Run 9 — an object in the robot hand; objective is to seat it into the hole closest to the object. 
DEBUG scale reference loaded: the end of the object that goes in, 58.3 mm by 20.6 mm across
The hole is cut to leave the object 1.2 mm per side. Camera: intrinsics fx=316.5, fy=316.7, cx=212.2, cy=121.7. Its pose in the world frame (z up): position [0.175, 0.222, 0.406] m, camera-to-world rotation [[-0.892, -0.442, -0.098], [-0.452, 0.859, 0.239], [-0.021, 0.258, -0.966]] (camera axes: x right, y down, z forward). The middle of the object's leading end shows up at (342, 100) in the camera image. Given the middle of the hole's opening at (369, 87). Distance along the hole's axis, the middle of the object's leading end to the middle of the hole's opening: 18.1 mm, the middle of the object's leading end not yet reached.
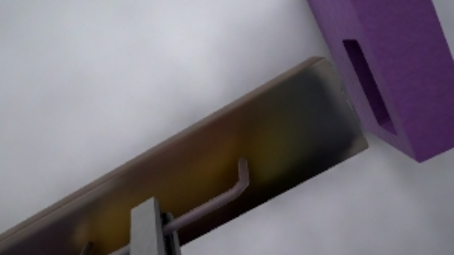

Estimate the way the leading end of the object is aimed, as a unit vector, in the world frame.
[-0.54, -0.84, -0.05]

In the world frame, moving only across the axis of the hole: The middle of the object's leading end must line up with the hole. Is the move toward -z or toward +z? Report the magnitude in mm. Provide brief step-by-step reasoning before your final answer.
Move toward the bottom of the picture ≈ 0.2 mm, along [-0.78, 0.53, 0.34]
Move away from the viewer ≈ 7.1 mm, along [-0.28, 0.19, -0.94]
z: 0.2 × 0.34 + 7.1 × -0.94 = -6.6 mm
Final answer: -z, 6.6 mm

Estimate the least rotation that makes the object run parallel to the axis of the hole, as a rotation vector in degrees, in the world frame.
[-2, 1, -1]

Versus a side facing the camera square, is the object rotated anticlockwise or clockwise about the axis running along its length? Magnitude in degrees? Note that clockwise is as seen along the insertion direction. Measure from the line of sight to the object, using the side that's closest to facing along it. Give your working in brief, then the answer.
Across its leading end, its midline runs from (320, 55) to (363, 142)
Square to the camera, that would run from (316, 57) to (370, 144)
So it's rolled about 20° clockwise
Final answer: Clockwise, 20°

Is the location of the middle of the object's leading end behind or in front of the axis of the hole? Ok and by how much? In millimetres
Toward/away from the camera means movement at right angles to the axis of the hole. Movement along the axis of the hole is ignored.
Unclear from this view: somewhere between 15.0 mm in front and 4.0 mm in front. I'd look again from closer, or from another side.

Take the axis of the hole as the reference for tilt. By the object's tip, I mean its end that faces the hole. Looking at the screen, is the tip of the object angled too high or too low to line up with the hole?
Too high

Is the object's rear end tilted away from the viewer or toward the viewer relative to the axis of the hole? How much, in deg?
Toward, 2°

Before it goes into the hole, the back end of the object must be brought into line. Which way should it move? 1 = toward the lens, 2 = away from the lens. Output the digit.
2
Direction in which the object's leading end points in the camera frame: [0.87, -0.49, -0.10]
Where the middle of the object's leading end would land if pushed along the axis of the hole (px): (372, 84)
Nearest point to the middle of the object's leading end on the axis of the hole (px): (340, 101)
